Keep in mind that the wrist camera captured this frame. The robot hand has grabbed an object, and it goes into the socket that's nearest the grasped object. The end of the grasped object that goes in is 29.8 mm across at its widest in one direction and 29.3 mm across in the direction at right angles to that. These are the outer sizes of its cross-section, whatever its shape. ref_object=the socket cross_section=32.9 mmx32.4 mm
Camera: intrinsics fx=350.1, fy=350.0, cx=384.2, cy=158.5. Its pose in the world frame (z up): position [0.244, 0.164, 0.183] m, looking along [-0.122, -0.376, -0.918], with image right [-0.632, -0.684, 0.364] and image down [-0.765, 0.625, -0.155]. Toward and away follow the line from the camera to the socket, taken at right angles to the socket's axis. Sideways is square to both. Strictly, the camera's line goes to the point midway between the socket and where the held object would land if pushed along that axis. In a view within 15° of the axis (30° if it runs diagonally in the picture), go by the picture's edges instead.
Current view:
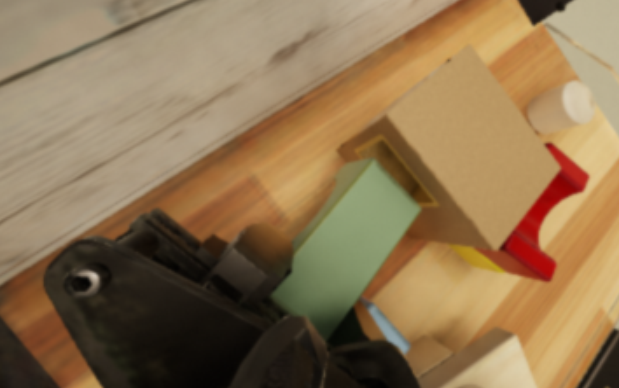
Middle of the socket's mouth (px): [393, 175]
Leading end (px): [383, 183]
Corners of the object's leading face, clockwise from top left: [346, 161], [374, 155], [424, 207], [389, 205]
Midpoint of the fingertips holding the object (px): [303, 285]
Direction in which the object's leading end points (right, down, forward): [0.59, -0.71, 0.38]
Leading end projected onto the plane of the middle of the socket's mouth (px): [393, 173]
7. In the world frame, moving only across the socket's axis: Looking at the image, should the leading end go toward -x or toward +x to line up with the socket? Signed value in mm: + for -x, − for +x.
0.9
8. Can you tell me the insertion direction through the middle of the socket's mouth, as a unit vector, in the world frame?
[0.00, -1.00, 0.00]
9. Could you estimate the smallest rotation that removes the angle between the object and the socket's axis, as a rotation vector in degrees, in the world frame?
[-1, 0, -7]
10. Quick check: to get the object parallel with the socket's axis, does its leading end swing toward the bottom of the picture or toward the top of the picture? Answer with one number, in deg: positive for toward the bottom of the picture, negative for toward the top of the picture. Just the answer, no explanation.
7
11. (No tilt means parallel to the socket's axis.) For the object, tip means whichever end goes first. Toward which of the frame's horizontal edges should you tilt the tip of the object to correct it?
Toward the bottom edge
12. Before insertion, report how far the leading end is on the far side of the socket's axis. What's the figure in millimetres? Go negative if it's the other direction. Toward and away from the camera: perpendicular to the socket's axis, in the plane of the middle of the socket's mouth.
-2.7
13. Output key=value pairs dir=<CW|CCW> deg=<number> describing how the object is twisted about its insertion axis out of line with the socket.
dir=CW deg=6
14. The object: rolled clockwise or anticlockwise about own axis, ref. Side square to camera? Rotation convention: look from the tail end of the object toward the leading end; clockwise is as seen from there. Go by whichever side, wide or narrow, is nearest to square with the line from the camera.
Clockwise
